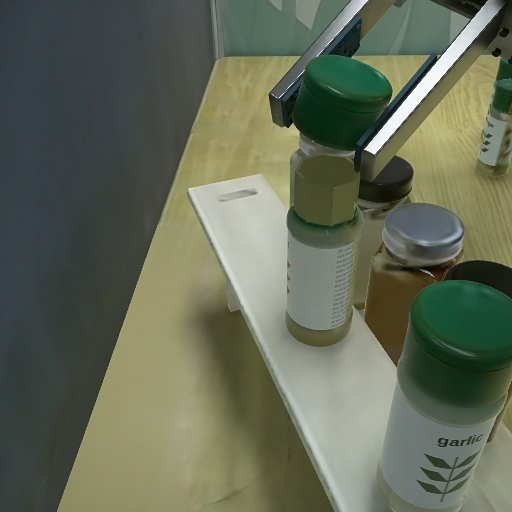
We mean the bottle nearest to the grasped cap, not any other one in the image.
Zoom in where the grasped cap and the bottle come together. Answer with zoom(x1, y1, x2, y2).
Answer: zoom(220, 40, 430, 250)
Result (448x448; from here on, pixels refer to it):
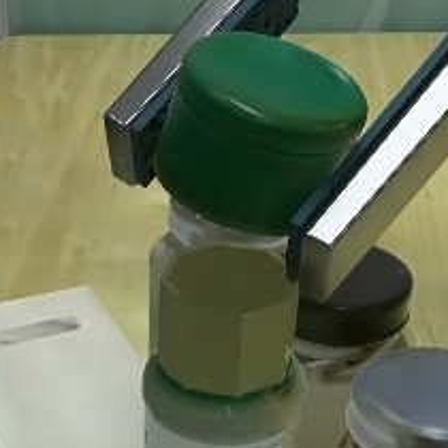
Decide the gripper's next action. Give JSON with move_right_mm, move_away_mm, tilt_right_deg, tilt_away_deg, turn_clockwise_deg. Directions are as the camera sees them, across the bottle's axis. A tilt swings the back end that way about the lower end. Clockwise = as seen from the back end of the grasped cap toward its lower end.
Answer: {"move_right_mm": -0.2, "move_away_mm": 0.6, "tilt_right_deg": -15, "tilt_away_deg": 3, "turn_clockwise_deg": 0}
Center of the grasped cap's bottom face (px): (238, 185)
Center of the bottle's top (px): (230, 275)
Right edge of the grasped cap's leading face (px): (323, 209)
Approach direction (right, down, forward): [0.02, 0.77, 0.63]
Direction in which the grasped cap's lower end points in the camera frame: [-0.22, 0.70, 0.68]
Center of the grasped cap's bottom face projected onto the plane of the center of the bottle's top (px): (231, 277)
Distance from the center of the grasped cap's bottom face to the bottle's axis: 0.7 mm
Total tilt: 15°
